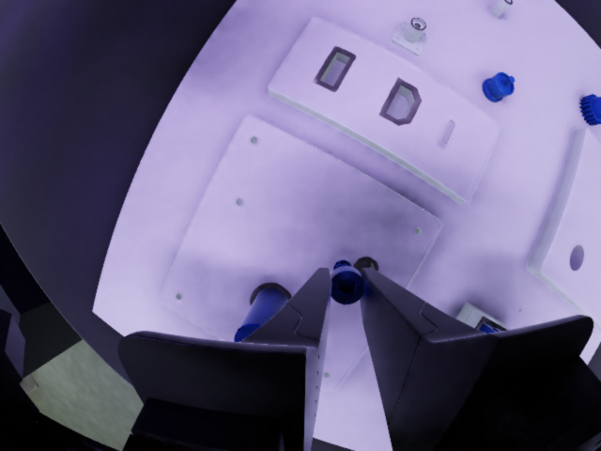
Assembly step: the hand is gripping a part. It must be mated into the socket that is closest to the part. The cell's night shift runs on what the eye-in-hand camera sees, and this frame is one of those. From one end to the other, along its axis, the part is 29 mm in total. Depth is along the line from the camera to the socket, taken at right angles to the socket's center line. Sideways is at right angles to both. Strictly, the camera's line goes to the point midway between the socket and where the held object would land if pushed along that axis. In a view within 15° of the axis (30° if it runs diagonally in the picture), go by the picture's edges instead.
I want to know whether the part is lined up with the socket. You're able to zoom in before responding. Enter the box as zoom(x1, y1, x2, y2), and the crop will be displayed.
zoom(290, 210, 400, 320)
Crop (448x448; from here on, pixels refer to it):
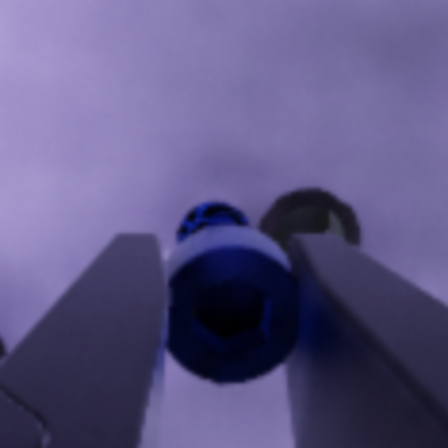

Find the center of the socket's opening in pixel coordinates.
(308, 242)

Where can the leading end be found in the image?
(214, 236)

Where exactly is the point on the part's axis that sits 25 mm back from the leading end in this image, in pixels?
(225, 305)

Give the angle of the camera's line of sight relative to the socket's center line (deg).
17.7°

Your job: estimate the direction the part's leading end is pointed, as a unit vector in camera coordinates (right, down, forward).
[0.10, -0.10, 0.99]

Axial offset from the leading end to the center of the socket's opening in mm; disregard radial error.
8 mm

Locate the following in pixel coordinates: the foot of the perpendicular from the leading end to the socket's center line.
(321, 260)

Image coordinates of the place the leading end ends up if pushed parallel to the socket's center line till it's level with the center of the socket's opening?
(208, 219)

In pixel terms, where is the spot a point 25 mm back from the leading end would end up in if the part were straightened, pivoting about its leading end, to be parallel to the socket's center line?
(240, 304)

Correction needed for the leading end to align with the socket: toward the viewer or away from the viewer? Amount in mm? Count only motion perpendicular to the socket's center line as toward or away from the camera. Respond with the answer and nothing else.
Away, 8 mm

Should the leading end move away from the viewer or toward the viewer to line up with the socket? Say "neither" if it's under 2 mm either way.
Away
